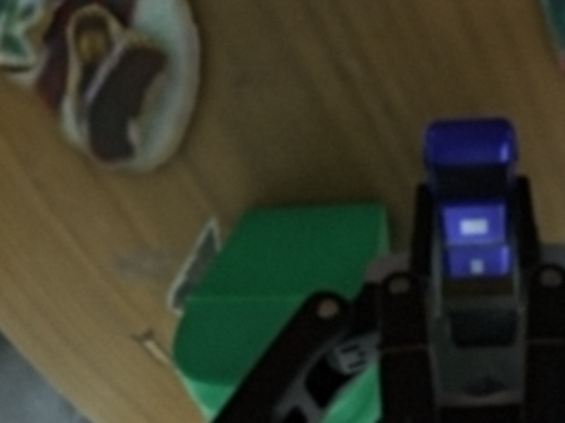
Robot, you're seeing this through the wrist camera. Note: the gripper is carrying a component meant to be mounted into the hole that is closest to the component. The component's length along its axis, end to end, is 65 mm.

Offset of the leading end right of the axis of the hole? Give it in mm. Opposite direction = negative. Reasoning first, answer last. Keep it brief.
Leading end at (477,270), hole at (483,328)
Gap along the axis ≈ 34.8 mm
Pushed straight in, it lands at (479,323)
Its miss has a component of 4.2 px left
Scale that way ≈ 2.46 px/mm
Offset = 4.2 / 2.46 = 1.7 mm
Answer: -1.7
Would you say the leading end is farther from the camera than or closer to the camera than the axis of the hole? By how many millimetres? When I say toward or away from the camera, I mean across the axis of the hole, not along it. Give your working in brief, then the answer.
Leading end at (477,270), hole at (483,328)
Gap along the axis ≈ 34.8 mm
Pushed straight in, it lands at (479,323)
Its miss has a component of 4.8 px farther from the camera
Scale that way ≈ 2.05 px/mm
Offset = 4.8 / 2.05 = 2.3 mm
Answer: Farther, 2.3 mm
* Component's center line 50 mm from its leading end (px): (471,163)
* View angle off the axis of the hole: 33°
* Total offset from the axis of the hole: 2.9 mm
